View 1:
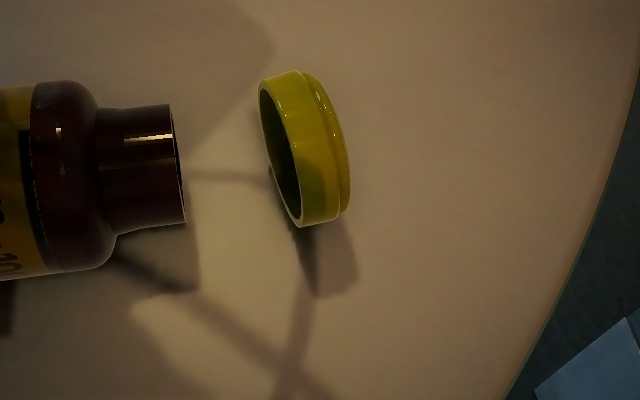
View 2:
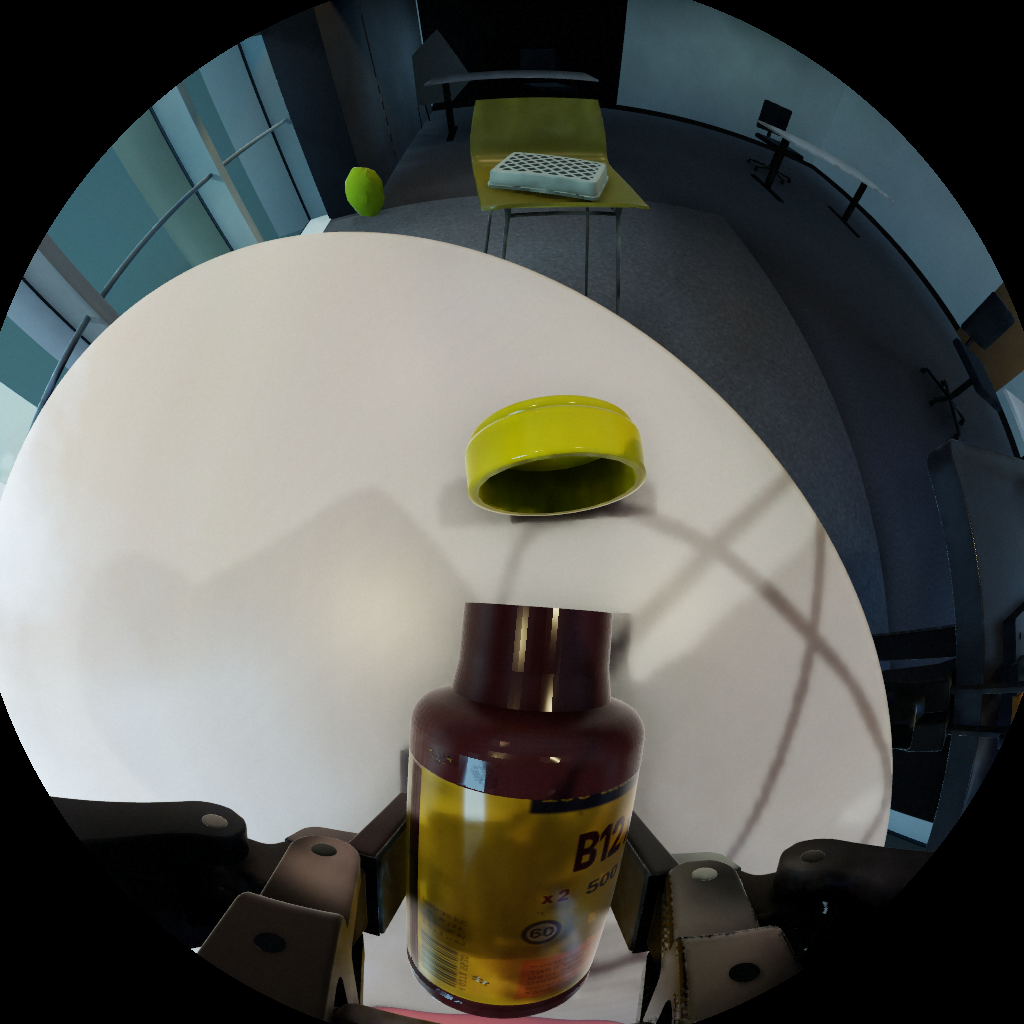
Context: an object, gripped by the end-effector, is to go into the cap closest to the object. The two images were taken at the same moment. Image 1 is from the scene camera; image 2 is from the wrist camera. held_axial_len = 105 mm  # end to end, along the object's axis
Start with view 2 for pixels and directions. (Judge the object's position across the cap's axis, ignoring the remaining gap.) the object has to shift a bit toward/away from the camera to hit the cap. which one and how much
toward, 1.3 mm

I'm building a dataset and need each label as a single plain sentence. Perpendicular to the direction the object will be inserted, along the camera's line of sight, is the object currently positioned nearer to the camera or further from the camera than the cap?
It is positioned further from the camera.
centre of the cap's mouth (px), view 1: (279, 154)

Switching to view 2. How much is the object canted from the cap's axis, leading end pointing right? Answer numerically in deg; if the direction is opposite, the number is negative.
9

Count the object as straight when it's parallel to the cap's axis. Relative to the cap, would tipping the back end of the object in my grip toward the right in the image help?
Yes

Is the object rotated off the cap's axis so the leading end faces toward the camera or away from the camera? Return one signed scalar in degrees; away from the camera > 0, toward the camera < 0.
1
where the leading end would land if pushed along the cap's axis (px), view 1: (271, 138)
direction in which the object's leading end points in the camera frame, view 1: [0.98, -0.13, 0.13]
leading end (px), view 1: (177, 163)
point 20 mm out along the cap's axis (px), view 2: (567, 580)
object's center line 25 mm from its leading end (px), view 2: (528, 724)
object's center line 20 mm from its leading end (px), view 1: (99, 172)
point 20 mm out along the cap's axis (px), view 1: (205, 174)
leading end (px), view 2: (538, 610)
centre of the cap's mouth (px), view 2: (558, 490)

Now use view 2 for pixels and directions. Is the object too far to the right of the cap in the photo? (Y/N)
N

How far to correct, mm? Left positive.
-6.7 mm
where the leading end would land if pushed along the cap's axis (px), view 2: (528, 495)

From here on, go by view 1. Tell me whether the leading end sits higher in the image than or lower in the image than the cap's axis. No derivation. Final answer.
higher

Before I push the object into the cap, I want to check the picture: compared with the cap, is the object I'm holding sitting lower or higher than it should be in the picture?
higher
